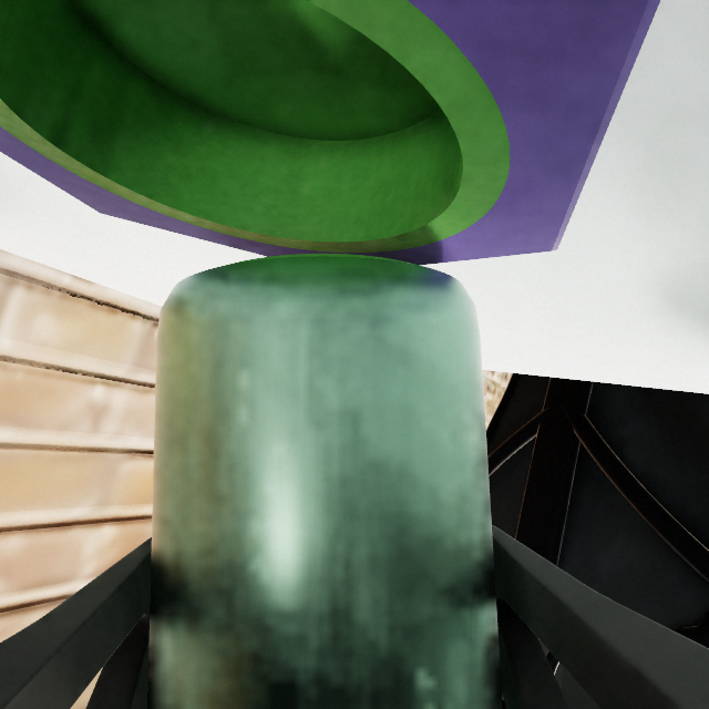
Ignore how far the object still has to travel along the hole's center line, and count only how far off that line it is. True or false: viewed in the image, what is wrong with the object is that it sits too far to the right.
True

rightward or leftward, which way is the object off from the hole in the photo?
rightward

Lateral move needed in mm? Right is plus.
-20 mm

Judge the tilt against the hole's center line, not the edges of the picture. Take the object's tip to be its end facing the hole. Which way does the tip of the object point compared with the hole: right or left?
Left

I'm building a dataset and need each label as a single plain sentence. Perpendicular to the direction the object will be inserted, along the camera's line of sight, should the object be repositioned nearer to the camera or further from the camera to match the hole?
It should be repositioned nearer to the camera.

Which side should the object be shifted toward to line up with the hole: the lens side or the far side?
the lens side
